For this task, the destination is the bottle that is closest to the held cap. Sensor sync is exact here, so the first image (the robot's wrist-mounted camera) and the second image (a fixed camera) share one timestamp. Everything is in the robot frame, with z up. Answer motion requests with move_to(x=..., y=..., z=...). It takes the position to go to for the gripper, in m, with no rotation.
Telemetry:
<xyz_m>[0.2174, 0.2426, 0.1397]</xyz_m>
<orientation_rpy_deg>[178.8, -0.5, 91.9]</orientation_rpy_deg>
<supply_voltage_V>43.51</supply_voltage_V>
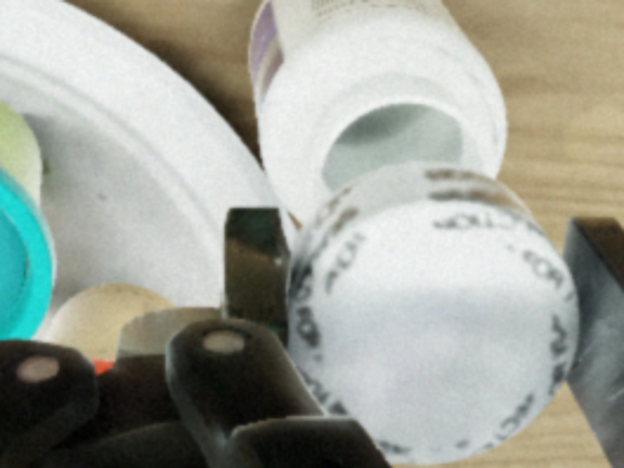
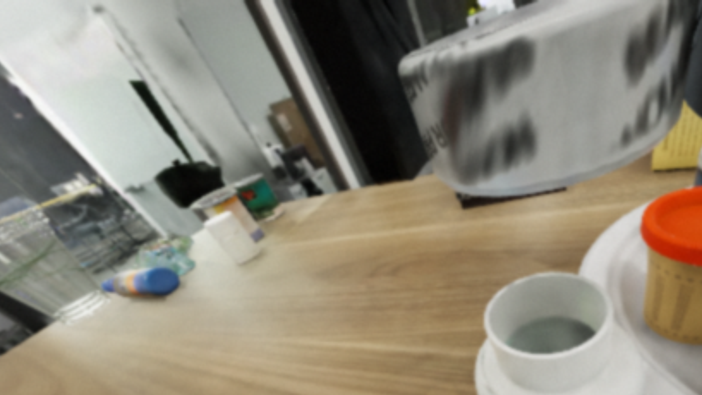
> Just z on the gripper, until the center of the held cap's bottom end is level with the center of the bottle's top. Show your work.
Now at [0.2174, 0.2426, 0.1397]
Move by [0.0000, 0.0000, -0.0378]
x: 0.2174 + 0.0000 = 0.2174
y: 0.2426 + 0.0000 = 0.2426
z: 0.1397 - 0.0378 = 0.1019
So: move_to(x=0.2174, y=0.2426, z=0.1019)

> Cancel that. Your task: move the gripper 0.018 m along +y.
move_to(x=0.2174, y=0.2606, z=0.1397)
